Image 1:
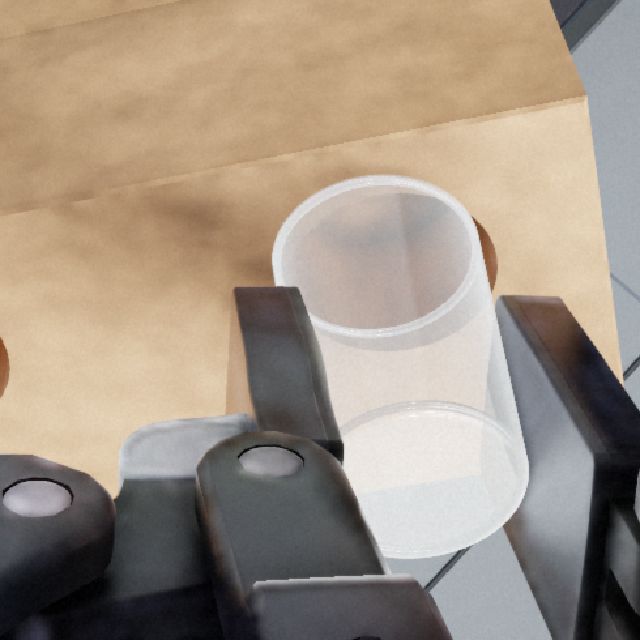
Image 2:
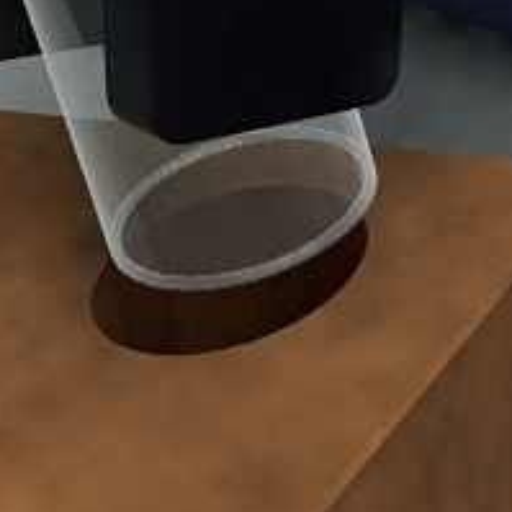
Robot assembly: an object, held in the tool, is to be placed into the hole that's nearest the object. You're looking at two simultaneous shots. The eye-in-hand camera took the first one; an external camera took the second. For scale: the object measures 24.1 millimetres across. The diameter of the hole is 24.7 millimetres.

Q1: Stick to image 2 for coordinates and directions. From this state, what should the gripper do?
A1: Move the object 0.0028 m left and 0.0046 m closer to the camera. Then guide it straight in.
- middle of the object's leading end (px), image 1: x=375, y=256
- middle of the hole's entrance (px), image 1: x=393, y=275
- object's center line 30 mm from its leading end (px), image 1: x=412, y=454
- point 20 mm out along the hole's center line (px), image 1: x=415, y=399
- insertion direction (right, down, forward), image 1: [0.00, -0.53, 0.85]
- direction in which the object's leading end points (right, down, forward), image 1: [-0.01, -0.53, 0.85]
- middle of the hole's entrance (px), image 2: x=226, y=264
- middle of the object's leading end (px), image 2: x=241, y=208
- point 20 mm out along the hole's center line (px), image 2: x=154, y=55
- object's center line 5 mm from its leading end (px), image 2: x=225, y=159
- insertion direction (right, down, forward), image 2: [0.30, 0.76, 0.58]
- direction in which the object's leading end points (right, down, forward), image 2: [0.29, 0.76, 0.59]
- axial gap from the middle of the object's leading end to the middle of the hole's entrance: 0.0022 m
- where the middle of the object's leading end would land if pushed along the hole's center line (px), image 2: x=247, y=228
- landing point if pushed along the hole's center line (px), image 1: x=373, y=244
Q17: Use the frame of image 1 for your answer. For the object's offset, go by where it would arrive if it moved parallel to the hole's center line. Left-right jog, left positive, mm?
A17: -1.6 mm
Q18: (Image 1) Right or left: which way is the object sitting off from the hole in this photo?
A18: left
